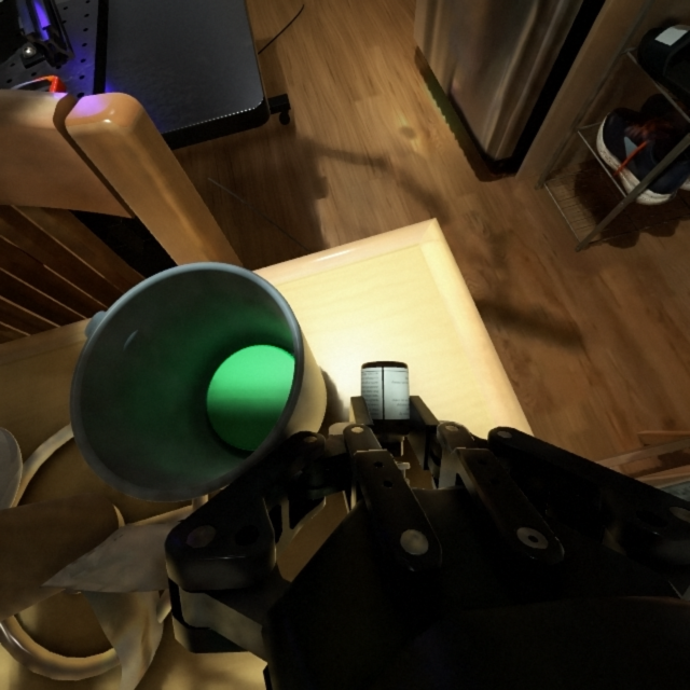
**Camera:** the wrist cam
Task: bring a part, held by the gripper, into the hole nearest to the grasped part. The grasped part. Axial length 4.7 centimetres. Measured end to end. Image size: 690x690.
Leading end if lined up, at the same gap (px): [385, 453]
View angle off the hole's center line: 87 degrees
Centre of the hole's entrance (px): [386, 462]

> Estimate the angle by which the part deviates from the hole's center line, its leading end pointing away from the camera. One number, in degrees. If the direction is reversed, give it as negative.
+8

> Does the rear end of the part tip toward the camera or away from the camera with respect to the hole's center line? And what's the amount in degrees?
Toward, 8 degrees
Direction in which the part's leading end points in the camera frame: [0.00, 0.98, -0.18]
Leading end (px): [385, 454]
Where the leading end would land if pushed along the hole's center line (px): [386, 463]
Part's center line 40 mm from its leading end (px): [384, 376]
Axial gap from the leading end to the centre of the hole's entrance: 4 mm
